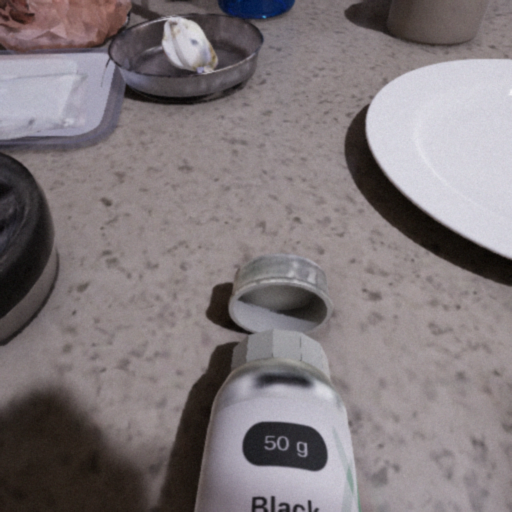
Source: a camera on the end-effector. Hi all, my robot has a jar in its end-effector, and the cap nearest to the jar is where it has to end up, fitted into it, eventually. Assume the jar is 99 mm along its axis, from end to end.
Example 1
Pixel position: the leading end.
(278, 361)

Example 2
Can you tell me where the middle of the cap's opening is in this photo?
(279, 311)

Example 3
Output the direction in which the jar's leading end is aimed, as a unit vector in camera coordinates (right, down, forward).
[0.05, -0.59, 0.80]

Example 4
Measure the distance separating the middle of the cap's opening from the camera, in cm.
15.0 cm

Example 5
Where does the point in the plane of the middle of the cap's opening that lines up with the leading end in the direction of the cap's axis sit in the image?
(278, 318)

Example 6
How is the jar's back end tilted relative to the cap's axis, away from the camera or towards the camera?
Towards

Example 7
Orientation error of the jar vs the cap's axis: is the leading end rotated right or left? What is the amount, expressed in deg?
0 degrees

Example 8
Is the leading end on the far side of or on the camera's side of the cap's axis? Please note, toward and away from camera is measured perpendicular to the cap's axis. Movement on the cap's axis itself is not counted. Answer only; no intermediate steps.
Far side
